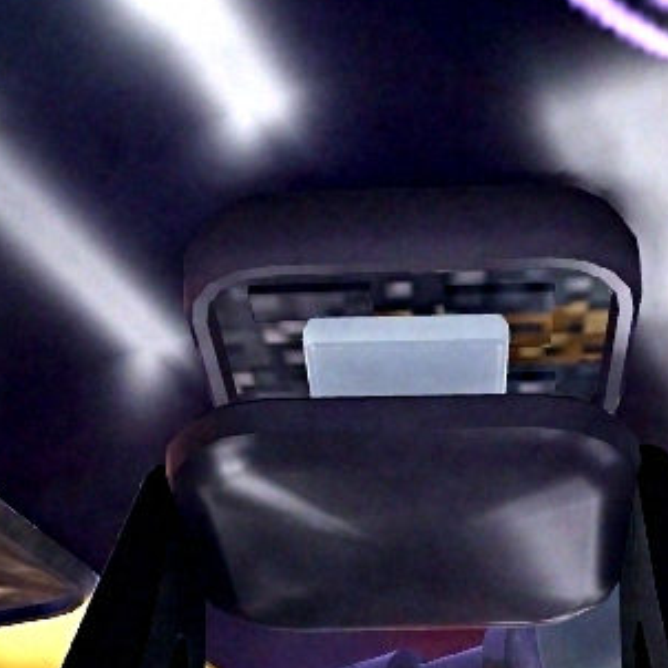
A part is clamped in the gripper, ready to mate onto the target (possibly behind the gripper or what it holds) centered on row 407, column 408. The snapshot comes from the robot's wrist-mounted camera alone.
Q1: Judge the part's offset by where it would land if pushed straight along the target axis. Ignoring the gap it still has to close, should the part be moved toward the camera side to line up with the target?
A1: No

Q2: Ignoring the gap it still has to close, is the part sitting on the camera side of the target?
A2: Yes

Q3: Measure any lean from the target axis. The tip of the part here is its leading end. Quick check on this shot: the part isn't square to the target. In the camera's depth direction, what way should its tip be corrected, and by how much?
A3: Toward the camera, 6°
